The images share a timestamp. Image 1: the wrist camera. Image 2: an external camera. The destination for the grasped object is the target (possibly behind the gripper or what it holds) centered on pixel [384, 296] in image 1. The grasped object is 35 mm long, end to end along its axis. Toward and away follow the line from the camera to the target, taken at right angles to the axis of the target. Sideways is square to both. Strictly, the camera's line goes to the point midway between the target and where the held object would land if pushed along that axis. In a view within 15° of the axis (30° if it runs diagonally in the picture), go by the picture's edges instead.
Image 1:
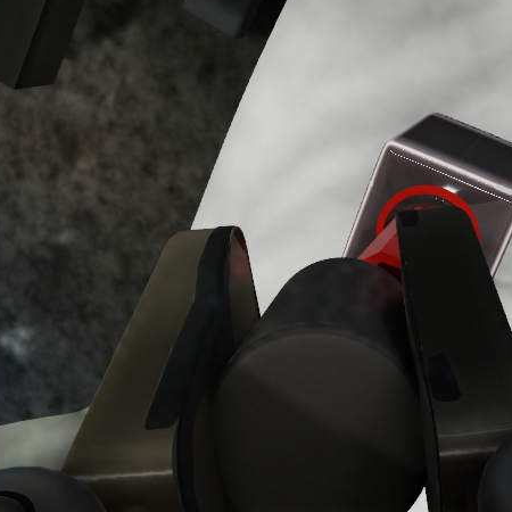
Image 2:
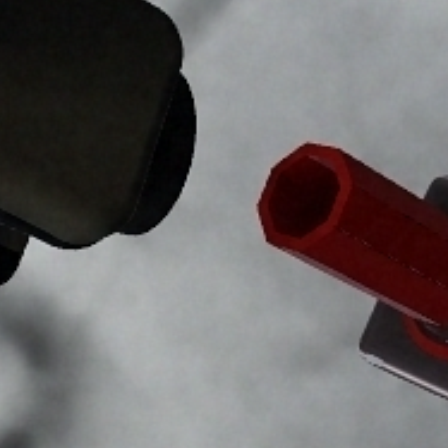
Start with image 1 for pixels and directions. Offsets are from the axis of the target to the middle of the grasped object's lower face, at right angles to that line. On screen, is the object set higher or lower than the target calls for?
higher
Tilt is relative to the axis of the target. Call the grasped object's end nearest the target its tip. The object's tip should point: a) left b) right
b
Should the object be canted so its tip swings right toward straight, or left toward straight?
Right
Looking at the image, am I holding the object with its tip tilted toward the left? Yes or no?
Yes
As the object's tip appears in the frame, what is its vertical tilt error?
Tip tilted down
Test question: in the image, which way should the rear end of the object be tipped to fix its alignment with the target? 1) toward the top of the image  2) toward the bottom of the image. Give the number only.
2
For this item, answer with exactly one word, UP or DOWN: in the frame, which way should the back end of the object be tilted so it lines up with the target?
DOWN
